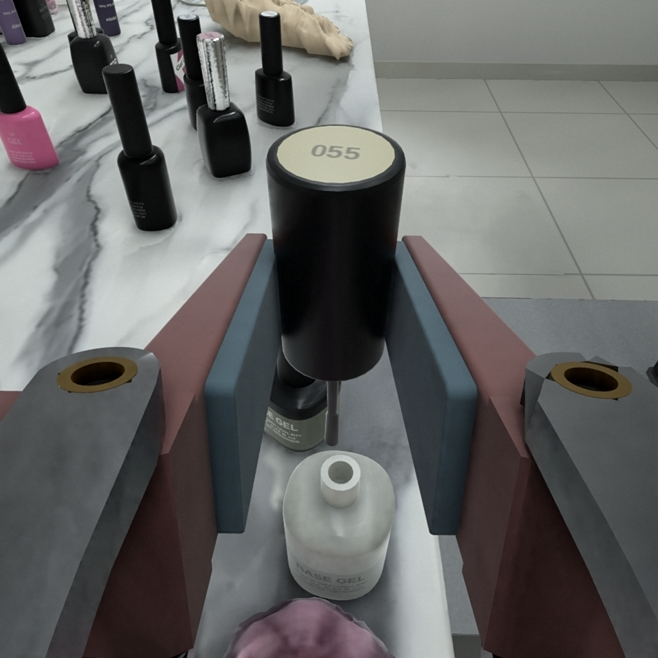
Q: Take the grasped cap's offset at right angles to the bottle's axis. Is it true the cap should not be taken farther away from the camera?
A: Yes

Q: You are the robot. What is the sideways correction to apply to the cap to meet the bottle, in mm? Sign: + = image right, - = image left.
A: +3 mm
